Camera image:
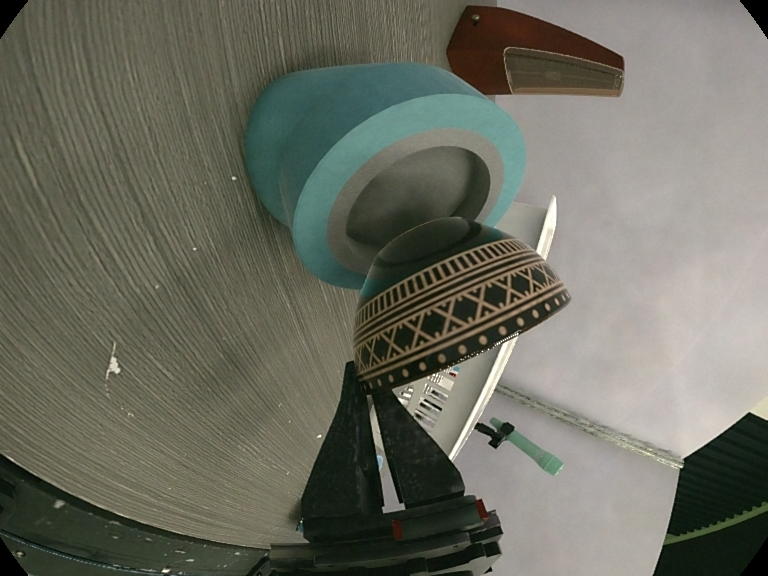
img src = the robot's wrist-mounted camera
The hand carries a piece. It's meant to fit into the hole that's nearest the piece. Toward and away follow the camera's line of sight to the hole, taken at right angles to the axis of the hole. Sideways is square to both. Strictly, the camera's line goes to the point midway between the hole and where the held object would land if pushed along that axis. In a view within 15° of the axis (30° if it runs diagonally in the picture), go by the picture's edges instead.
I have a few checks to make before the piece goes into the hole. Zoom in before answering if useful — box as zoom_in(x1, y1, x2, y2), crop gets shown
zoom_in(170, 50, 540, 420)
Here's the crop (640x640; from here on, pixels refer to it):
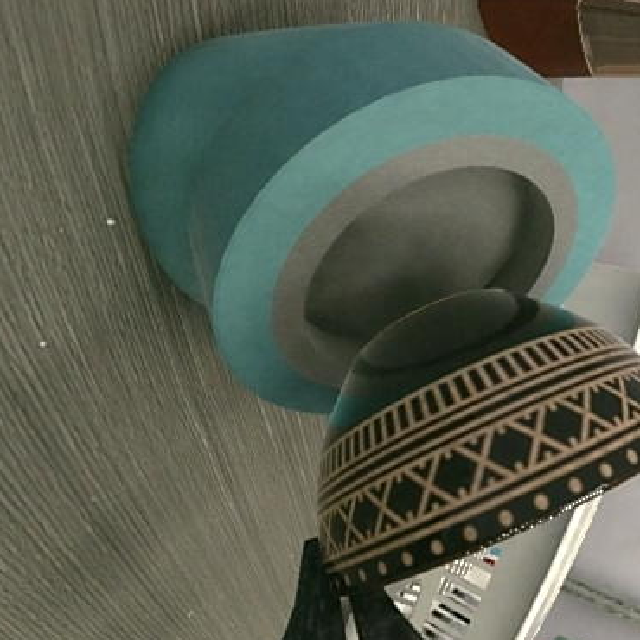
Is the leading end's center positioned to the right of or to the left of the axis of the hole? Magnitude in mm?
Left, 9.4 mm
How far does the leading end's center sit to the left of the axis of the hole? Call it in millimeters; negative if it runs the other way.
+9.4
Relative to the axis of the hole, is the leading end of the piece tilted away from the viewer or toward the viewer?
Toward
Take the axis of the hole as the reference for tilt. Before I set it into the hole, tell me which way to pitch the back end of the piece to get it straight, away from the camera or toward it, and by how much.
Toward the camera by 13.8°
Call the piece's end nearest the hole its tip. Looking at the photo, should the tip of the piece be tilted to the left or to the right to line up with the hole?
To the left.
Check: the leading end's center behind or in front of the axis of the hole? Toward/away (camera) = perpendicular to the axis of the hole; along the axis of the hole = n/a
Behind
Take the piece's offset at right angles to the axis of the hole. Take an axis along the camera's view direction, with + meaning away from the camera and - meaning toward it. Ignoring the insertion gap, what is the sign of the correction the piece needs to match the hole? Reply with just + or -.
-
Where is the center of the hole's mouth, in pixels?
[437, 283]
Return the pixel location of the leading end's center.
[433, 334]
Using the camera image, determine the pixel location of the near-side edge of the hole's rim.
[385, 195]
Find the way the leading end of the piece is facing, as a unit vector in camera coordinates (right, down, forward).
[-0.38, -0.90, 0.23]
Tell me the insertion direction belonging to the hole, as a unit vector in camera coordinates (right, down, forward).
[-0.37, -0.80, 0.47]
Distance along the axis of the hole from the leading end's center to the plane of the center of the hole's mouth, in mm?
8.2 mm
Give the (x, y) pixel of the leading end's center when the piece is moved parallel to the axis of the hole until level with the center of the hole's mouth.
[421, 315]
